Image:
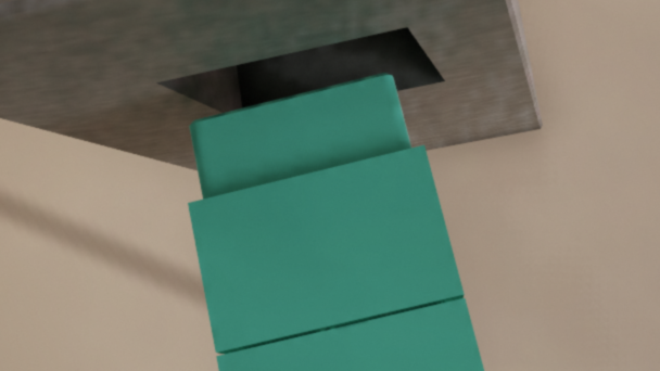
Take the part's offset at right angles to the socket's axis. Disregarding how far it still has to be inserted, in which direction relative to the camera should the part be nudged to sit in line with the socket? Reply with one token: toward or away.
toward
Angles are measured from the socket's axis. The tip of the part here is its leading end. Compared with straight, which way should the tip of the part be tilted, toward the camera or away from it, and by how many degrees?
Toward the camera, 6°
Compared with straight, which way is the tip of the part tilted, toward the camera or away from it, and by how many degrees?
Away from the camera, 6°
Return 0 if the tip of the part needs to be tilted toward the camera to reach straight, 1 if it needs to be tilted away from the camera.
0
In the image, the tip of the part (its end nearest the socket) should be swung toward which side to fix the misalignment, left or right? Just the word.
right
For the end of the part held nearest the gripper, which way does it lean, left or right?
right
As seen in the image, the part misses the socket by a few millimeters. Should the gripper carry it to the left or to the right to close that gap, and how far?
To the right, 1.7 mm
